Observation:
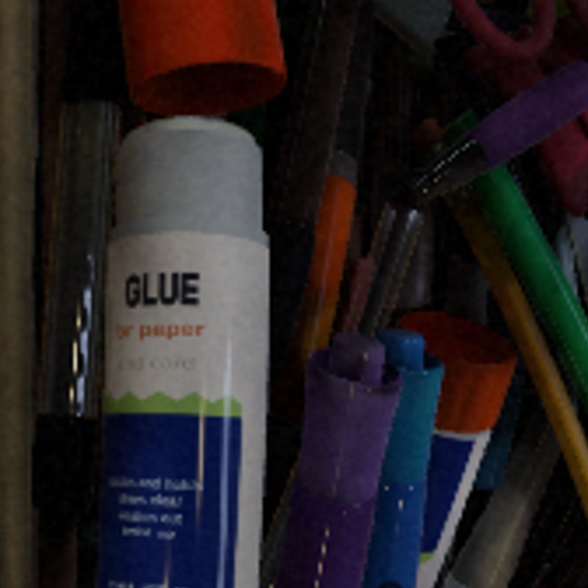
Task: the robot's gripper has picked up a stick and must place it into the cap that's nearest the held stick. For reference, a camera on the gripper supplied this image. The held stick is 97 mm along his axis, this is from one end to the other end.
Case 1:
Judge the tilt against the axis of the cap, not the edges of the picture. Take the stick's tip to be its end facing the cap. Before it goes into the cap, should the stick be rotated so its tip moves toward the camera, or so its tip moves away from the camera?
It should be rotated so its tip moves toward the camera.

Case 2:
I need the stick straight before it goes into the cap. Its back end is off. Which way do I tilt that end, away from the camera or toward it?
Away from the camera.

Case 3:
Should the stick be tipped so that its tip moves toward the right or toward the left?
Its tip should move toward the left.

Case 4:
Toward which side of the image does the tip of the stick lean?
Right

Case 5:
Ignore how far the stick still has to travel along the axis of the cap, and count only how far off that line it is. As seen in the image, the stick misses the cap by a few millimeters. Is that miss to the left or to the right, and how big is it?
To the left, 5 mm

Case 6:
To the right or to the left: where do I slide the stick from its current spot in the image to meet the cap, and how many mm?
To the right, 5 mm

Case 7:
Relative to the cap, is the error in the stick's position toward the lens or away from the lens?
Toward the lens

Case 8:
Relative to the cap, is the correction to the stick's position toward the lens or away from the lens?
Away from the lens
